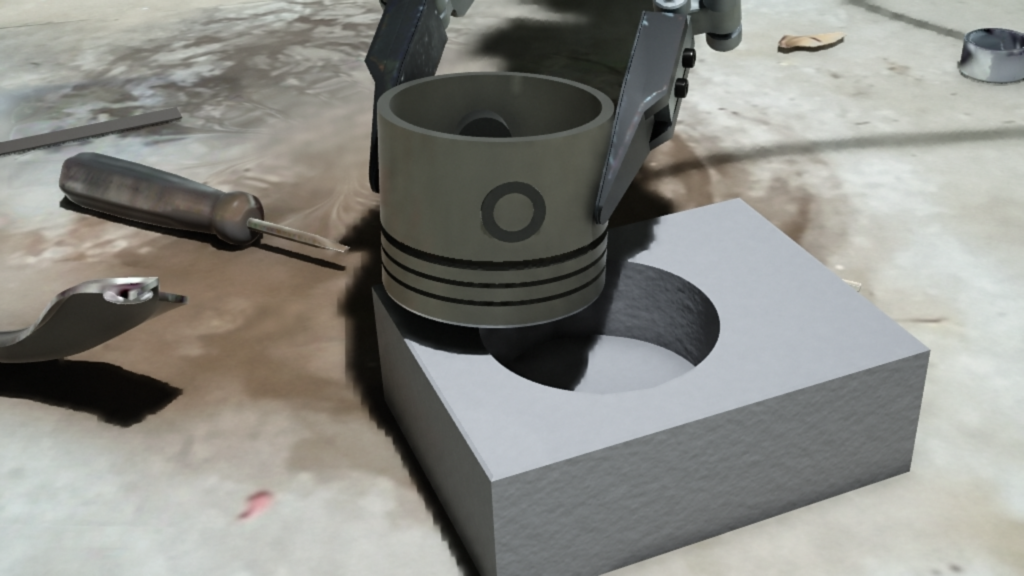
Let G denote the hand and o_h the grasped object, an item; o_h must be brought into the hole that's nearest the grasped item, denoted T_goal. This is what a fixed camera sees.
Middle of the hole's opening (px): (598, 320)
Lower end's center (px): (493, 278)
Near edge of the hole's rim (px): (605, 394)
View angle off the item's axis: 65°
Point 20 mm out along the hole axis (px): (598, 256)
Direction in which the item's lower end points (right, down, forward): [-0.02, 0.90, 0.43]
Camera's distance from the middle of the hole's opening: 33.3 cm
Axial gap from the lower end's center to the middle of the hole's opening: 5.9 mm
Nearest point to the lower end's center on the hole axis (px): (598, 302)
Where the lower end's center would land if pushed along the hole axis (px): (494, 296)
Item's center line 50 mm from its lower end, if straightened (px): (484, 111)
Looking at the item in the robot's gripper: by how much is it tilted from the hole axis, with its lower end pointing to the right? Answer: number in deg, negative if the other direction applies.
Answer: -3
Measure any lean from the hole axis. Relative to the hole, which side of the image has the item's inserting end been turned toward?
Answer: Left
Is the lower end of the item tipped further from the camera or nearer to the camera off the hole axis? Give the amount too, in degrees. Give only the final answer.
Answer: Nearer, 6°
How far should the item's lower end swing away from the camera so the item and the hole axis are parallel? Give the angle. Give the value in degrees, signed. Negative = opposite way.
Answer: 6
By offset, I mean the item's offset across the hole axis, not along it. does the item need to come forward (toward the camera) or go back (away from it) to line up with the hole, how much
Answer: forward, 13.5 mm
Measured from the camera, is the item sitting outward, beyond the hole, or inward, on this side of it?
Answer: Outward
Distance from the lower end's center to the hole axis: 31.3 mm
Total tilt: 7°
